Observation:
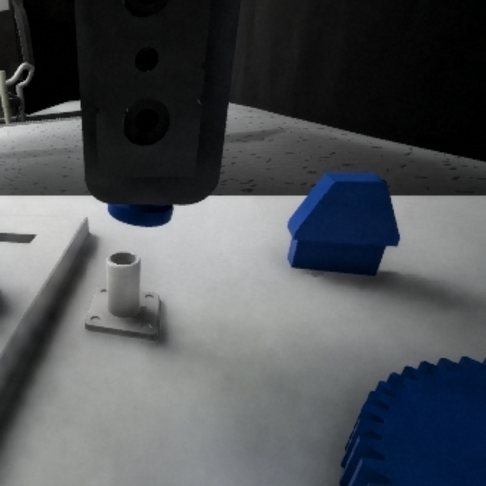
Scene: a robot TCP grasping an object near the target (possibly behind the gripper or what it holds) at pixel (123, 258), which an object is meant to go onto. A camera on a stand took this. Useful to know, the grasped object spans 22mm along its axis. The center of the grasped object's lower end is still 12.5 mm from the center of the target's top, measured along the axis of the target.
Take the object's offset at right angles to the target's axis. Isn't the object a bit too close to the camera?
Yes
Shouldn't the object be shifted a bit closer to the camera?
No
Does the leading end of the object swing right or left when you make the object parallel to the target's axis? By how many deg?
9° right
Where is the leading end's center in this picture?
[138, 214]
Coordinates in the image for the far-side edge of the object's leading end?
[137, 203]
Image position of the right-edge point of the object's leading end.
[170, 218]
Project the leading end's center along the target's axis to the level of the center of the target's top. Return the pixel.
[137, 263]
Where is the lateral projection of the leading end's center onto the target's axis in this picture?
[122, 211]
